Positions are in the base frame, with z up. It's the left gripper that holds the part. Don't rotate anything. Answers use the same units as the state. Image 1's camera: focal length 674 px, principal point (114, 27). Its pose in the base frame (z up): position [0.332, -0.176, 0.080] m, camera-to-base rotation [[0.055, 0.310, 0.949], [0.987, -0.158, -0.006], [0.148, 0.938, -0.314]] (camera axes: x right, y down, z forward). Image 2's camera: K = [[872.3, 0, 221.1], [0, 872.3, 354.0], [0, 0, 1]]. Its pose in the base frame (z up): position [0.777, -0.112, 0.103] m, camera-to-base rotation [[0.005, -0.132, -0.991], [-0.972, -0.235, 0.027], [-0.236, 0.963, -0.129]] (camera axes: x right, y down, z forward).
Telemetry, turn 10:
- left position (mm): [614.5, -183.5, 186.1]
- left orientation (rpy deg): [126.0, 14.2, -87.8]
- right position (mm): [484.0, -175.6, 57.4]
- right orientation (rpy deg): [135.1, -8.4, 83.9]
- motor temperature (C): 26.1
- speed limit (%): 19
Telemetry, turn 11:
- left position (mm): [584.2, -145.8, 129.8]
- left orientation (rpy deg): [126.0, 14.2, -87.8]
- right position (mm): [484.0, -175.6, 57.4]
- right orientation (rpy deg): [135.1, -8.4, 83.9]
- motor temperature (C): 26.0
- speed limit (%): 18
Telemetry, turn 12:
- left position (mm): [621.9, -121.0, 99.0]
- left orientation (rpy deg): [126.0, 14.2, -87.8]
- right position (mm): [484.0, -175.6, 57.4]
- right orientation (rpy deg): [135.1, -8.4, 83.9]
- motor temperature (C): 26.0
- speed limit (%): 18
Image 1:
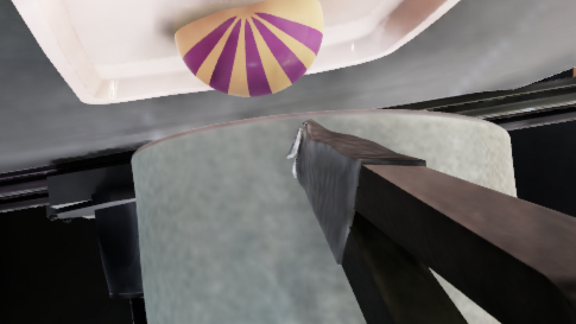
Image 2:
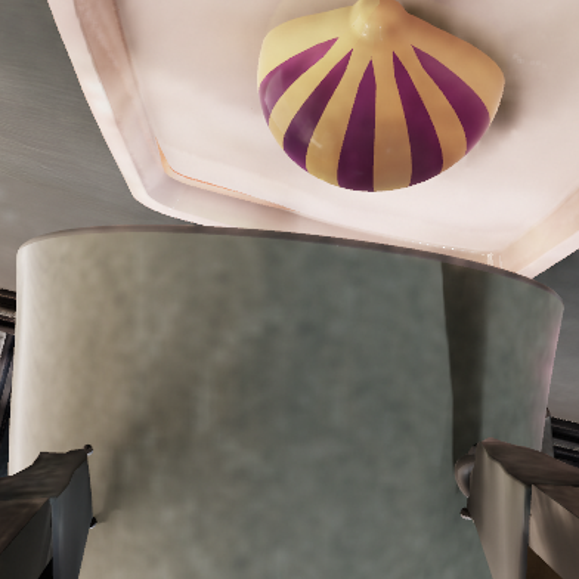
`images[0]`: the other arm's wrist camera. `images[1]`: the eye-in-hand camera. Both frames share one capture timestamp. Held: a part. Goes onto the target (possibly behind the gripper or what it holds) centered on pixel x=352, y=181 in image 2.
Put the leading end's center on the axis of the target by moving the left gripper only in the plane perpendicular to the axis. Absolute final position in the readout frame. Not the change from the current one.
[631.4, -130.5, 99.0]
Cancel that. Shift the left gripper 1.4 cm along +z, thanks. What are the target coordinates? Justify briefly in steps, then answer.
Now at [621.9, -121.0, 99.0]
Move by [0.0, 0.0, 14.0]
x: 621.9 + 0.0 = 621.9
y: -121.0 + 0.0 = -121.0
z: 99.0 + 14.0 = 113.0
So: [621.9, -121.0, 113.0]
